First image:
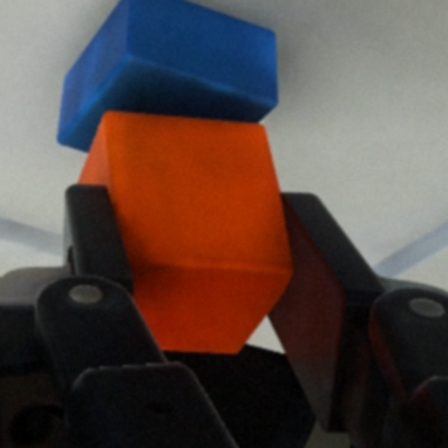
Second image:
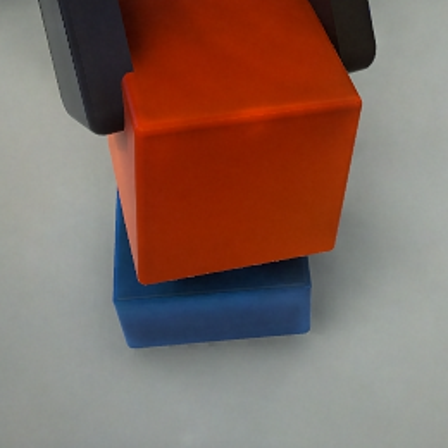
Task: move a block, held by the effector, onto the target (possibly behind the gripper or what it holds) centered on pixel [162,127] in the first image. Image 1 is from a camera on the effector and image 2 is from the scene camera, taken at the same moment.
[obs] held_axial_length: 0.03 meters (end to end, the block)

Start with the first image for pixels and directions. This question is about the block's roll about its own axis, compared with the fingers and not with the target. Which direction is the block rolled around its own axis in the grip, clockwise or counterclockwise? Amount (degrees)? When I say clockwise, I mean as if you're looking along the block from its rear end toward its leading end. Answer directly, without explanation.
Clockwise, 8°
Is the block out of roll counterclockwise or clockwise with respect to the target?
Counterclockwise
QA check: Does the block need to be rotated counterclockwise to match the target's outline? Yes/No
No
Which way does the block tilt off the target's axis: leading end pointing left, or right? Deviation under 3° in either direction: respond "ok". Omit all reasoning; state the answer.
Left
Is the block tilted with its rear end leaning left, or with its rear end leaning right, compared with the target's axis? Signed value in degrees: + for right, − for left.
9
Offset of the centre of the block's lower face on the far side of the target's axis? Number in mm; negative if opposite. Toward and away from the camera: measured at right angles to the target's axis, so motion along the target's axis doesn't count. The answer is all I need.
3.2
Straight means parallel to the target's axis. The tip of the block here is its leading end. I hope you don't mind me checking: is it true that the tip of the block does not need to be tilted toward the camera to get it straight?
No
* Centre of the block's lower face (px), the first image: (161, 164)
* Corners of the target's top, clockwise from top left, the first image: (127, 55), (283, 106), (191, 188), (53, 146)
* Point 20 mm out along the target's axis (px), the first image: (158, 223)
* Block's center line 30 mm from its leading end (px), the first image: (184, 313)
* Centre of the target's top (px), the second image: (208, 204)
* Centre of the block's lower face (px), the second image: (216, 195)
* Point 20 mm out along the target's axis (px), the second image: (198, 124)
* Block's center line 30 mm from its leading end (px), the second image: (225, 40)
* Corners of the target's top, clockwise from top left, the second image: (116, 132), (290, 118), (312, 285), (111, 304)
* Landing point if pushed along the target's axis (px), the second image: (219, 217)
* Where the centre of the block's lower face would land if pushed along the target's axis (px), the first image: (163, 137)
